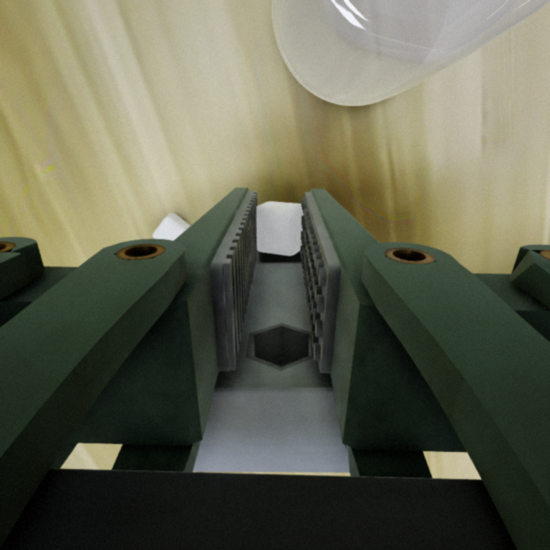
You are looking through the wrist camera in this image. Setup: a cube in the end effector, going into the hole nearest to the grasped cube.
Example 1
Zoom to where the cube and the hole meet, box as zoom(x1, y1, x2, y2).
zoom(230, 170, 350, 290)
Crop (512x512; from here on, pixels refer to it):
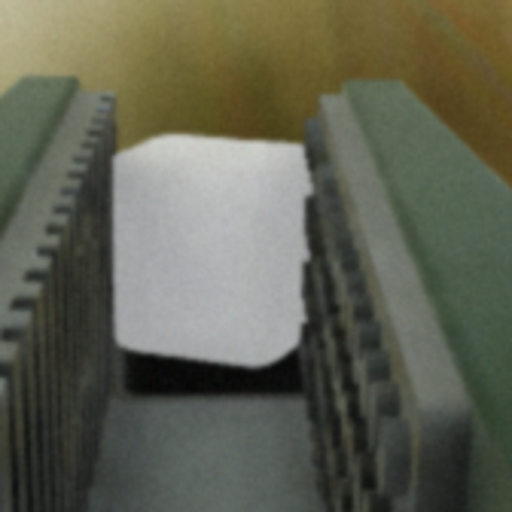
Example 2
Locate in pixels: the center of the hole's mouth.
(223,360)
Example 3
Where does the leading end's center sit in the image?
(215,341)
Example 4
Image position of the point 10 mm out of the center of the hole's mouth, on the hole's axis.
(222,249)
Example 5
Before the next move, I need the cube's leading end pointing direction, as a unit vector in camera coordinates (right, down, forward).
[0.04, 0.91, 0.42]
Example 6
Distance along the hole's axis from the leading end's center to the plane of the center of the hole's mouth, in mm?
3.0 mm
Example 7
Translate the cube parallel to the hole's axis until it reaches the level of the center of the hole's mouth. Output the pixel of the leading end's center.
(216,375)
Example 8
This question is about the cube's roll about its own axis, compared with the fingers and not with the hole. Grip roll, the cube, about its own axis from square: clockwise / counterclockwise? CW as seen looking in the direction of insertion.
clockwise
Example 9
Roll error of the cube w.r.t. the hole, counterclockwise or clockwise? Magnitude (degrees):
clockwise, 24 degrees
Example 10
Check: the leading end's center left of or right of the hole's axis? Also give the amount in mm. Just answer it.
left, 0.7 mm
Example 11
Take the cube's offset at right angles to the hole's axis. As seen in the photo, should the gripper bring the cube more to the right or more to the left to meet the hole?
It should bring it more to the right.
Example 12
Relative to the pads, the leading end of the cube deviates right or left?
right
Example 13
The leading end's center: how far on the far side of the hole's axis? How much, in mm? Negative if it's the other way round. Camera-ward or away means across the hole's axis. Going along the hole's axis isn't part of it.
-3.2
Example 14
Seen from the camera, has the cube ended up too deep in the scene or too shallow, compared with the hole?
Too shallow
